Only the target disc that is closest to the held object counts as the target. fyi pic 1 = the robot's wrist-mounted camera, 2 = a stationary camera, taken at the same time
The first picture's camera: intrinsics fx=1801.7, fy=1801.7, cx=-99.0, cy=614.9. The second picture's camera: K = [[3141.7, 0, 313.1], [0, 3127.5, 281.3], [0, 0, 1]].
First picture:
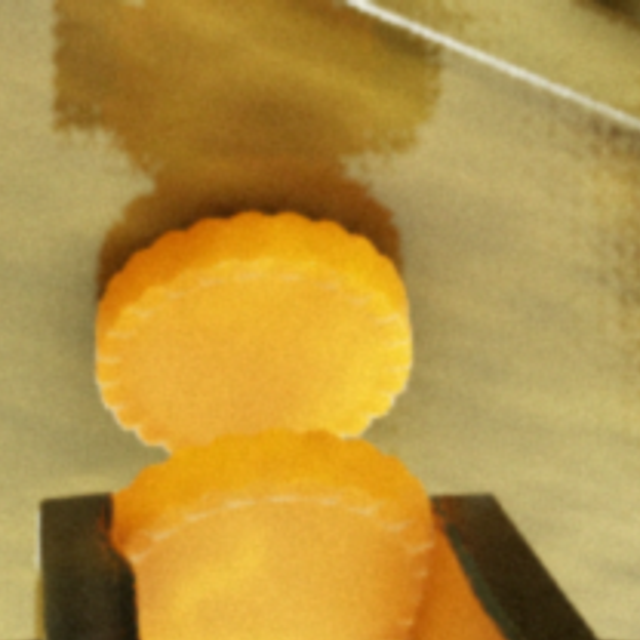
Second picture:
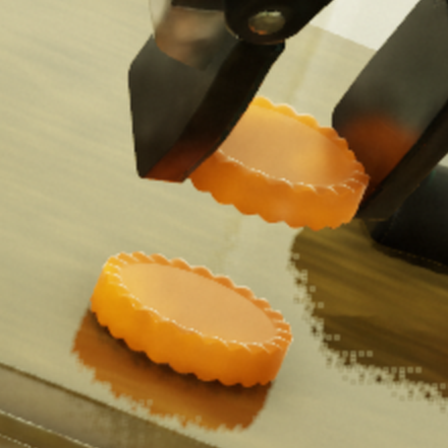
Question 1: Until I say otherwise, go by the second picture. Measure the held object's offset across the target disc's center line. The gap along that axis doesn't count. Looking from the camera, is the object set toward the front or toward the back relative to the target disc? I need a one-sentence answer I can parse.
It is set toward the front.
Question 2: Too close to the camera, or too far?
Too close.
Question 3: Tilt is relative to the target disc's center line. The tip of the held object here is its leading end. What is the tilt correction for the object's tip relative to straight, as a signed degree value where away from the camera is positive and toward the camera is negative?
-6°
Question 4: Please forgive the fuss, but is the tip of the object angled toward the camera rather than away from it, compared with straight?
No
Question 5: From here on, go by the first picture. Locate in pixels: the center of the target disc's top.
[252, 371]
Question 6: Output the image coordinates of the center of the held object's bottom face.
[259, 541]
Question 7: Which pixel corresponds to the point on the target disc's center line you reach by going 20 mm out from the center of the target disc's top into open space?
[259, 529]
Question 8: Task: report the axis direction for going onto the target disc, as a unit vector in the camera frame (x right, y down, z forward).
[0.07, -0.84, 0.54]
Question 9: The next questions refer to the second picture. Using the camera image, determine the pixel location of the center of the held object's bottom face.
[258, 177]
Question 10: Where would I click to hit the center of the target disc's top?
[199, 299]
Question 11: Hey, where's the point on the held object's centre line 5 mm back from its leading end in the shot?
[269, 149]
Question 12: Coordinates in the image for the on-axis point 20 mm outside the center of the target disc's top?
[246, 187]
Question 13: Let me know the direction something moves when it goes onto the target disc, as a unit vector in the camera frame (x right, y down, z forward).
[-0.38, 0.87, 0.31]
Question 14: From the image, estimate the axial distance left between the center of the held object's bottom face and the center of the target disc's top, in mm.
23 mm
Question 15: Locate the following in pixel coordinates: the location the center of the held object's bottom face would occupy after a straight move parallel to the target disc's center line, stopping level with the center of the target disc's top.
[205, 304]
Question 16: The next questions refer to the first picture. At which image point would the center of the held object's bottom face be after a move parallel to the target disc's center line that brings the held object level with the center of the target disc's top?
[251, 360]
